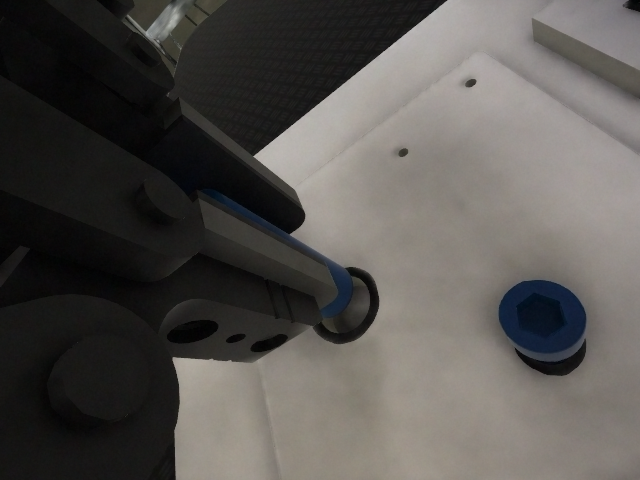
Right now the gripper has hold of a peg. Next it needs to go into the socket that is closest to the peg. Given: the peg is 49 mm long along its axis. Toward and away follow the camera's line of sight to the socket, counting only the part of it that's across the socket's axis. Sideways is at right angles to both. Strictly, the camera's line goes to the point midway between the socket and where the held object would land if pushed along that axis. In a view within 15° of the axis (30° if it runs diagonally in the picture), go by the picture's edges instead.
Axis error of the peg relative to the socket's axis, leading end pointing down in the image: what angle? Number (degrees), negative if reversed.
-4
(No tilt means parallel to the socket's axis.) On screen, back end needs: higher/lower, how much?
Higher, 4°
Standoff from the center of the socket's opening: 4.4 mm
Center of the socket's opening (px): (342, 303)
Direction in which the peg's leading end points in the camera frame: [0.51, 0.34, 0.79]
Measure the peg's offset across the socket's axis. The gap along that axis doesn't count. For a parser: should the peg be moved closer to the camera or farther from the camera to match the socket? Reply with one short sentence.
It should be moved closer to the camera.
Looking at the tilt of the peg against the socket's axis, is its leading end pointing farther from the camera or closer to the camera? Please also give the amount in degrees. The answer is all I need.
4° farther
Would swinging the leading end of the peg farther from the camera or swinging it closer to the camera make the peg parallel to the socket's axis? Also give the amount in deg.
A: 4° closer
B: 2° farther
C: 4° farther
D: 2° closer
A
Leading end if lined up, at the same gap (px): (335, 298)
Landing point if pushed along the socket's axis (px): (337, 295)
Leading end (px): (329, 290)
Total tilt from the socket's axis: 6°
